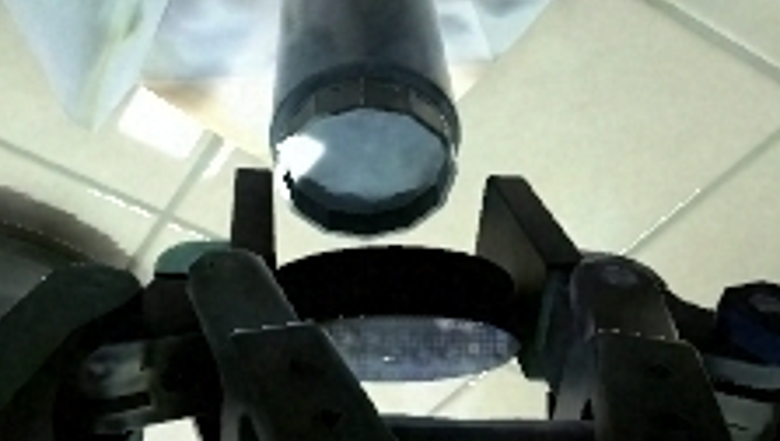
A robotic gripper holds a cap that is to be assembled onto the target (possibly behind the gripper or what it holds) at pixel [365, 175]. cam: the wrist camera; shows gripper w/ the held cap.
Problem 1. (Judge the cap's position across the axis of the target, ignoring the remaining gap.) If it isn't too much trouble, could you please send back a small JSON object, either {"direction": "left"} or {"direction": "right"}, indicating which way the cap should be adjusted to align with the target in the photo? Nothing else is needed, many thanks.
{"direction": "left"}
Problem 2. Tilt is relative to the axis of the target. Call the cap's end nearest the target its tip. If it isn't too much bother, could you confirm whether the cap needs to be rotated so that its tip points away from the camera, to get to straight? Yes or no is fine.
Yes
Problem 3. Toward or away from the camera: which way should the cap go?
Away from the camera
